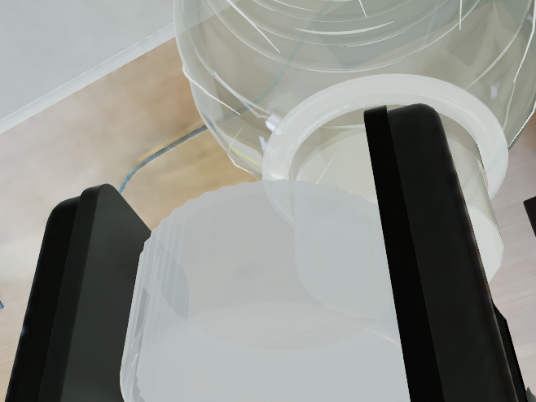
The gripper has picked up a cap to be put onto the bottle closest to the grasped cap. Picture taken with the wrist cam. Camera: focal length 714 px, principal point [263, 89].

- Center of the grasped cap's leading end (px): [280, 279]
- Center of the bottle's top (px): [398, 262]
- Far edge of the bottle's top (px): [398, 320]
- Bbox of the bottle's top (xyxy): [296, 193, 504, 320]
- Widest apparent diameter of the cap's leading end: 283 px
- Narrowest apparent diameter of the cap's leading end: 181 px
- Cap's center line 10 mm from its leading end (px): [279, 367]
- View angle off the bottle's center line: 54 deg
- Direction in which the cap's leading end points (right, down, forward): [0.02, -0.61, 0.80]
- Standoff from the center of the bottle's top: 6.8 mm
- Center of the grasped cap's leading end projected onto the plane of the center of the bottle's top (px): [279, 227]
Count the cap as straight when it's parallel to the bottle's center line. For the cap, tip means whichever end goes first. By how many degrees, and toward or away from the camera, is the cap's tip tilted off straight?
2 degrees, away from the camera.
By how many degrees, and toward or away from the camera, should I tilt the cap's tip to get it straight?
2 degrees, toward the camera.
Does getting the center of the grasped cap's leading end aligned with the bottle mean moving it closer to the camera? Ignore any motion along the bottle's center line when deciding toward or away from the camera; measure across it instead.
No
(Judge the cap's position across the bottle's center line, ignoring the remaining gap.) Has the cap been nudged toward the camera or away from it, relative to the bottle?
Toward it
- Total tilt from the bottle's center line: 2 deg
